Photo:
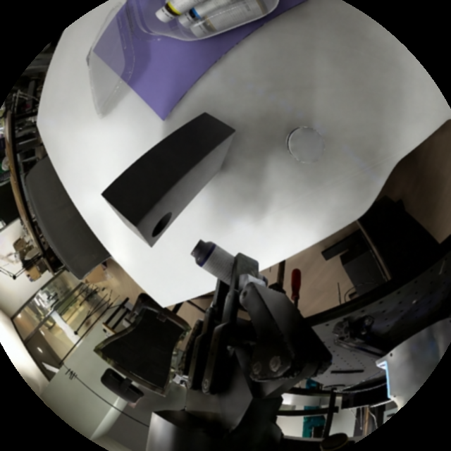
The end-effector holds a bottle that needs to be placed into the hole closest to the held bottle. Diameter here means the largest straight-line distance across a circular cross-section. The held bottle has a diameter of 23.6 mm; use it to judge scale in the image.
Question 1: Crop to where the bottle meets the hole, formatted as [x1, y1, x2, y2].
[130, 170, 250, 290]
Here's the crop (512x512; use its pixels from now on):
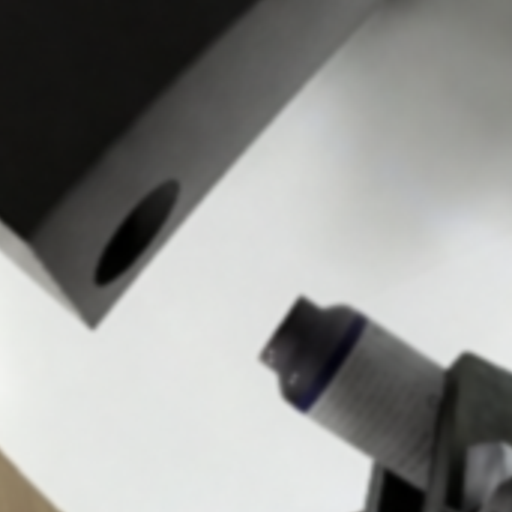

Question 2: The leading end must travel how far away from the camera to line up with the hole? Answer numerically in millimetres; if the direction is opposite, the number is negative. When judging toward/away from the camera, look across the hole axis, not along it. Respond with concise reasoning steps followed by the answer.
Leading end at (278, 326), hole at (137, 233)
Gap along the axis ≈ 30.8 mm
Pushed straight in, it lands at (159, 234)
Its miss has a component of 17.5 px further from the camera
Scale that way ≈ 1.29 px/mm
Offset = 17.5 / 1.29 = 13.6 mm
Answer: -13.6

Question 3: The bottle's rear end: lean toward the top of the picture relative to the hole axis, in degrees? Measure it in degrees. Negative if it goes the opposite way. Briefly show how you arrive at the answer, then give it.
Leading end at (278, 326)
30 mm back along its center line: (402, 409)
If it were straight, that would be at (399, 415)
The difference has a component of 6.5 px toward the top of the picture
At about 4.92 px/mm, that's 6.5 / 4.92 = 1.3 mm
Its rear end leans asin(1.3 / 30) = 2° that way, so its leading end points toward the bottom of the picture
Answer: +2

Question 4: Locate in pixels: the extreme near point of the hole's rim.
(122, 222)

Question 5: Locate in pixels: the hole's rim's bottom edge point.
(98, 286)

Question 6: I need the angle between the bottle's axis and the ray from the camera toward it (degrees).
89

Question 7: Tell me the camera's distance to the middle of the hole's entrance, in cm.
14.1 cm

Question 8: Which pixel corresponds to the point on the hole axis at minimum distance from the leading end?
(268, 335)
